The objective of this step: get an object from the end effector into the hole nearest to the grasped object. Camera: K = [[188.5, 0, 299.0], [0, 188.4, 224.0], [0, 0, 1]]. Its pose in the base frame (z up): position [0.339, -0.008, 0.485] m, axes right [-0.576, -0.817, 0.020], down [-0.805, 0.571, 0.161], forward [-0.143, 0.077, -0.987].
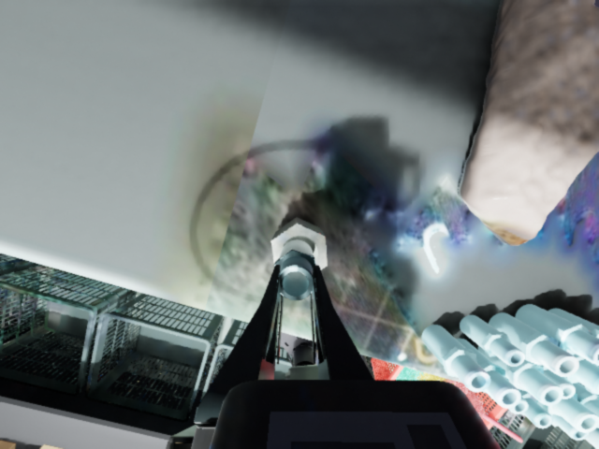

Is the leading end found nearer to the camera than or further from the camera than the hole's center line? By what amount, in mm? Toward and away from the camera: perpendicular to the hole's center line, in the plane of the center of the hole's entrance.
Further, 1 mm
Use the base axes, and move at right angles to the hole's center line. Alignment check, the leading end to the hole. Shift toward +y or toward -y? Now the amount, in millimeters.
-y, 3 mm
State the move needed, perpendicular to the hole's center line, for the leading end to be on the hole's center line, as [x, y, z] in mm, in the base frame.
[-0.4, -3.1, 0.0]
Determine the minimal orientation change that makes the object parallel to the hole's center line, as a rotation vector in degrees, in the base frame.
[1, -1, 0]
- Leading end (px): (296, 255)
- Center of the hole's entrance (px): (299, 253)
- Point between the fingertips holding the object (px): (296, 270)
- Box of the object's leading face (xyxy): [281, 239, 312, 270]
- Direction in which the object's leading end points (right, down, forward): [0.00, -0.15, 0.99]
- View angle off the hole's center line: 18 degrees
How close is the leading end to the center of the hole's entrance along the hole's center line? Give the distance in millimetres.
Can't tell exactly from this far: probably 0 to 15 mm. A closer look would settle it.
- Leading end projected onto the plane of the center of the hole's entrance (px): (296, 255)
